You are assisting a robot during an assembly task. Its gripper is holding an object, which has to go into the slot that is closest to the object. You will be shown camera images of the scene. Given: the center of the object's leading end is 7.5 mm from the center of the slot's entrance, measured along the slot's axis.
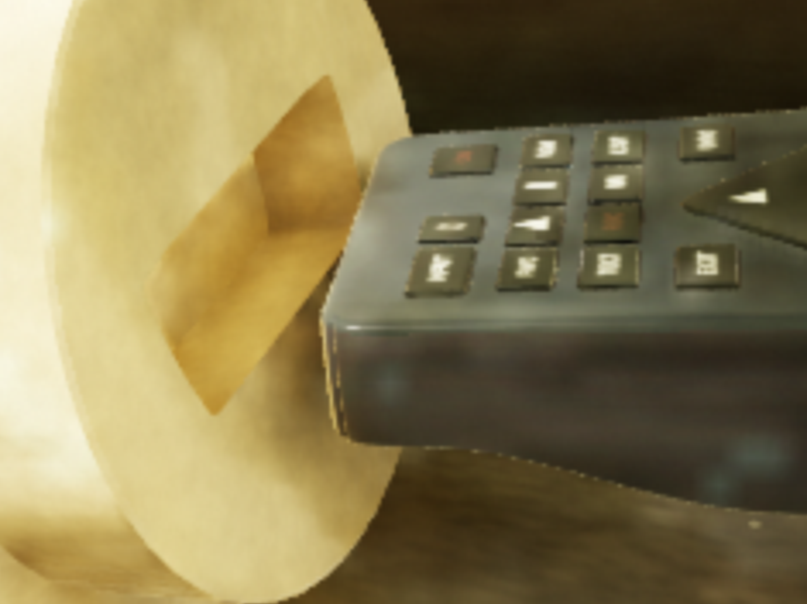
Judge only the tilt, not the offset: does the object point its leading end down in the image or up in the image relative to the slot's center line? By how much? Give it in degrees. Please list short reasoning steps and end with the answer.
Leading end at x=353, y=286
30 mm back along its center line: x=635, y=278
If it were straight, that would be at x=622, y=259
The difference has a component of 22.6 px down in the image
At about 8.89 px/mm, that's 22.6 / 8.89 = 2.5 mm
Its rear end leans asin(2.5 / 30) = 5° that way, so its leading end points up in the image
Final answer: up, 5 degrees

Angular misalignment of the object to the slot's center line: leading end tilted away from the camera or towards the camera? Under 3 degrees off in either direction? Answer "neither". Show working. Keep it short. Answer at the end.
If it were straight, the object would be seen about 65° from end-on
It's seen about 80° from end-on
Its rear end leans 80 - 65 = 15° away from the camera, so its leading end points towards the camera
Final answer: towards

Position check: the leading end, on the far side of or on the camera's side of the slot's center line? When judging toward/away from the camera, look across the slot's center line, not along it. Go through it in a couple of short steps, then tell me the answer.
Leading end at x=353, y=286, slot at x=268, y=240
Gap along the axis ≈ 7.5 mm
Pushed straight in, it lands at x=296, y=292
Its miss has a component of 23.3 px away from the camera
Scale that way ≈ 3.9 px/mm
Offset = 23.3 / 3.9 = 6.0 mm
Final answer: far side

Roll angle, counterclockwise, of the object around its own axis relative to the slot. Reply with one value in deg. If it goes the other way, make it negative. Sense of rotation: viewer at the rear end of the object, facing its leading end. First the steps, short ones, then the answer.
Across its leading end, its midline runs from x=348, y=220 to x=358, y=348
Matched to the slot, that would run from x=347, y=222 to x=358, y=347
So it's rolled about 2° clockwise
Final answer: -2

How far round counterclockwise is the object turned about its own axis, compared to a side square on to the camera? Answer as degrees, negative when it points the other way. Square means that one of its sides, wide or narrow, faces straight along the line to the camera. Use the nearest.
+29
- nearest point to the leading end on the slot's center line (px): x=326, y=233
